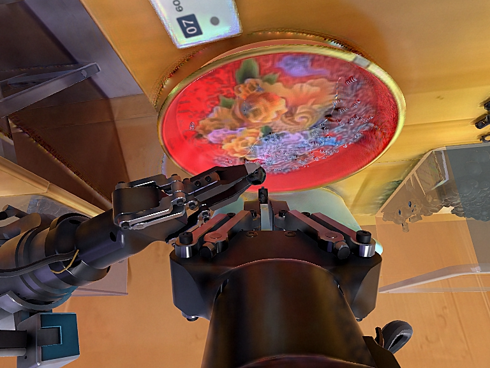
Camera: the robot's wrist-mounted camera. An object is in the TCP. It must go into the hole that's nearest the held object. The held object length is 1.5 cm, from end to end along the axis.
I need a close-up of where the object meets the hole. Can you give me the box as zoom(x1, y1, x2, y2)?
zoom(220, 150, 320, 250)
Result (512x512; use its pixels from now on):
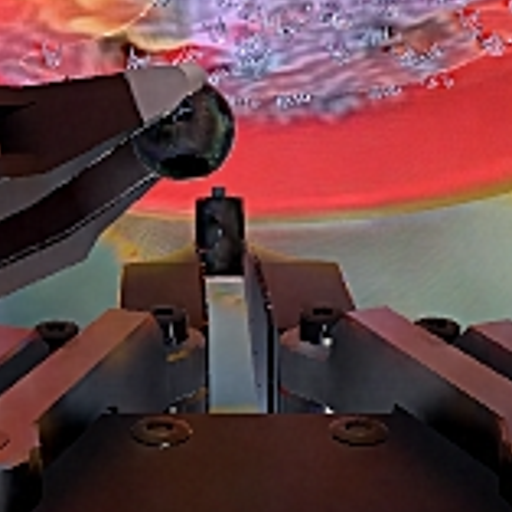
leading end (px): (219, 187)
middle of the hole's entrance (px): (184, 166)
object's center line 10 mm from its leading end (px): (220, 247)
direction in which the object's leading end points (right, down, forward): [-0.01, -0.99, 0.16]
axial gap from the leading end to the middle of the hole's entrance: 5.2 mm
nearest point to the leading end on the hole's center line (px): (184, 193)
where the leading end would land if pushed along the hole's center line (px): (218, 159)
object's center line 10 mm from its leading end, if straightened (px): (220, 242)

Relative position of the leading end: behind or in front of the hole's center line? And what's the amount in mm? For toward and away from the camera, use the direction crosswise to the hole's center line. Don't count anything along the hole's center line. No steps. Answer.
2.3 mm in front

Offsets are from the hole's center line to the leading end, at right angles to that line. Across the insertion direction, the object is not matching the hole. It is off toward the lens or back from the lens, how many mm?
Toward the lens, 2.3 mm.

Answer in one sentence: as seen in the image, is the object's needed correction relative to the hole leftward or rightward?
Its needed correction is leftward.

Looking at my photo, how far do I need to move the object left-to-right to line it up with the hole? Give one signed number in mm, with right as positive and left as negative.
-5.7 mm

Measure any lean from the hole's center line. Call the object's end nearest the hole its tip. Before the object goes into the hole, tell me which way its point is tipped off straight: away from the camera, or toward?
Toward

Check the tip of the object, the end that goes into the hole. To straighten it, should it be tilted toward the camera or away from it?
Away from it
